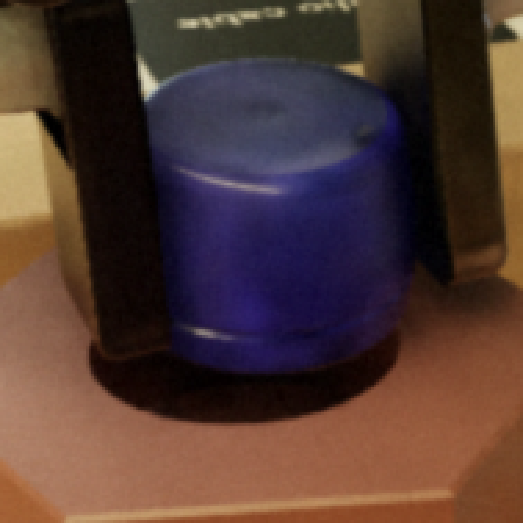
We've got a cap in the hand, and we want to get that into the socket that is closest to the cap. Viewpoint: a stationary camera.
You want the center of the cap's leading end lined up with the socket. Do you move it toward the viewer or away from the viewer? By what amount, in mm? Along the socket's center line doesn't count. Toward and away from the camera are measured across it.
Toward, 7 mm
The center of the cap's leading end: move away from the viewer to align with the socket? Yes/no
No
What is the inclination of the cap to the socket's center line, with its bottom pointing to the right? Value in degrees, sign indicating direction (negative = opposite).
-1
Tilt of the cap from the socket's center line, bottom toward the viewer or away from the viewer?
Away
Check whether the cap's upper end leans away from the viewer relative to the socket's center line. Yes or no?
No
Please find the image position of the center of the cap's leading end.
[270, 298]
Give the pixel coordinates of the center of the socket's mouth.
[245, 345]
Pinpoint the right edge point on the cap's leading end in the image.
[411, 293]
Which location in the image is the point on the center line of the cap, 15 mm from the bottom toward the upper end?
[266, 173]
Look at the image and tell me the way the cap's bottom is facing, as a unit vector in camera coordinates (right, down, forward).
[-0.02, 0.84, 0.55]
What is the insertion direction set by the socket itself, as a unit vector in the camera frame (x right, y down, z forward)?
[0.01, 0.88, 0.48]
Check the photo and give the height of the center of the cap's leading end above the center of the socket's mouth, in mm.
2 mm
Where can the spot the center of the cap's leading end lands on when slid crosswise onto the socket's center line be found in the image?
[244, 331]
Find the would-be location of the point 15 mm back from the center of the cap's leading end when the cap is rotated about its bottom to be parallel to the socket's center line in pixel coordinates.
[263, 167]
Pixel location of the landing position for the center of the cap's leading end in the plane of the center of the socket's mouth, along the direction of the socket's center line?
[271, 313]
